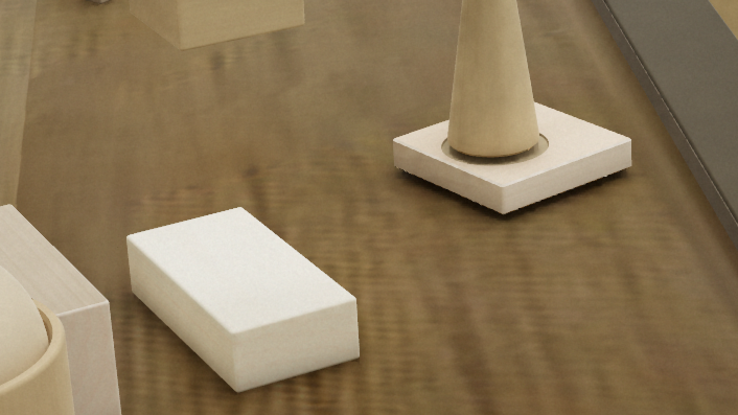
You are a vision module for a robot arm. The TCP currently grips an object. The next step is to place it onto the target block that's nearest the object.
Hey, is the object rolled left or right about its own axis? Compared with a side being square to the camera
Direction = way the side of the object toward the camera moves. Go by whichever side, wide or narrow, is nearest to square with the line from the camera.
Right

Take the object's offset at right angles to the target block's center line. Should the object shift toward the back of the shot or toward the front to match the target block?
Toward the back

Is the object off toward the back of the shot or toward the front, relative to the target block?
Toward the front

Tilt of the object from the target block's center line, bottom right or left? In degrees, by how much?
Left, 1°

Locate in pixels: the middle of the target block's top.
[236, 264]

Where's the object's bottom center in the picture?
[216, 20]

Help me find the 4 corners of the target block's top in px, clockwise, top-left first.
[124, 234], [241, 205], [358, 297], [231, 332]

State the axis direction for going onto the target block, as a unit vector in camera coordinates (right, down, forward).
[0.06, 0.91, 0.41]

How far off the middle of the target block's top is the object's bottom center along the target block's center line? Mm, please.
62.2 mm

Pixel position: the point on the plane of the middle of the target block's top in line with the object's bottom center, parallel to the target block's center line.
[238, 288]
